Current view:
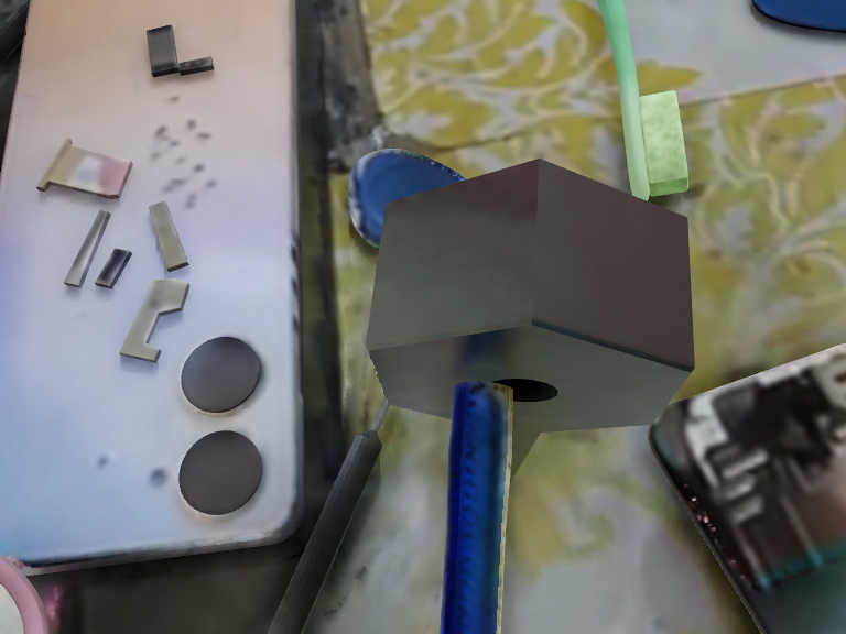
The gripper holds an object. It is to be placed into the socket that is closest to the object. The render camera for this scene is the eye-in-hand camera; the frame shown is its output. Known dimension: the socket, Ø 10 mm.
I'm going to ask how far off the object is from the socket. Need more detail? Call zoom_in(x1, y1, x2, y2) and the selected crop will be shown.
zoom_in(300, 270, 640, 610)
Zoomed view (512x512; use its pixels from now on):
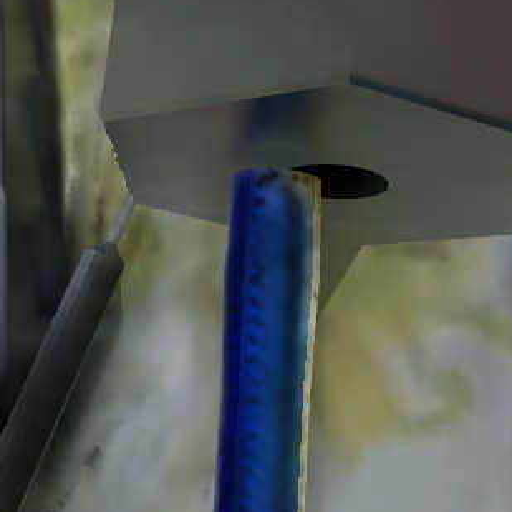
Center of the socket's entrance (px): (333, 182)
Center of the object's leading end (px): (276, 179)
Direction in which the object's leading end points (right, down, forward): [0.08, -0.94, 0.33]
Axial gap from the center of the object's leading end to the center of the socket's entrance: 1.3 mm
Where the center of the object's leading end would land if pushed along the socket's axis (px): (277, 165)
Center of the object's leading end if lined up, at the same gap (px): (333, 196)
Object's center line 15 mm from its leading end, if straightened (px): (264, 349)
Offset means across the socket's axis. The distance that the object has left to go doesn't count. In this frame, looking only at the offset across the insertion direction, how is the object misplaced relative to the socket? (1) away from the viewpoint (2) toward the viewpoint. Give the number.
2
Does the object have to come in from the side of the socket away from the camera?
No
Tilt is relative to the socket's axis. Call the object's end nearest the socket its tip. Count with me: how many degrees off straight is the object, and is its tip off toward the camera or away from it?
5 degrees, toward the camera.
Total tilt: 5°
